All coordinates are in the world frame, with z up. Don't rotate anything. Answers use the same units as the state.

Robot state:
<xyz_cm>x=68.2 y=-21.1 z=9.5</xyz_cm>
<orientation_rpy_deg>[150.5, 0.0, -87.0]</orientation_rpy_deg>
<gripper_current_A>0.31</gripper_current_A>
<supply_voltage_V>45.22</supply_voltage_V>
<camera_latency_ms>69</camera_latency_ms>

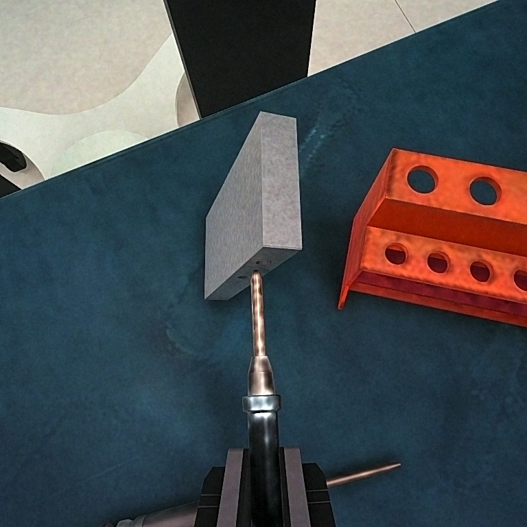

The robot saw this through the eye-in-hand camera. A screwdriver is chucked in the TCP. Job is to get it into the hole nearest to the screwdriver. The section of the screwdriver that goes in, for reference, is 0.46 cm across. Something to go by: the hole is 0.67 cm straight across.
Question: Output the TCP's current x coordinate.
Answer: 68.2 cm
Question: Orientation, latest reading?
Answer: [150.5, 0.0, -87.0]
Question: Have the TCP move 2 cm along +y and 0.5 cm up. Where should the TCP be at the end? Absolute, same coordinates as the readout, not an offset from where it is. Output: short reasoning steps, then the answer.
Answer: Now at x=68.2 y=-21.1 z=9.5
Move by x=0.0 y=2.0 z=0.5
x: 68.2 + 0.0 = 68.2
y: -21.1 + 2.0 = -19.1
z: 9.5 + 0.5 = 10.0
Answer: x=68.2 y=-19.1 z=10.0
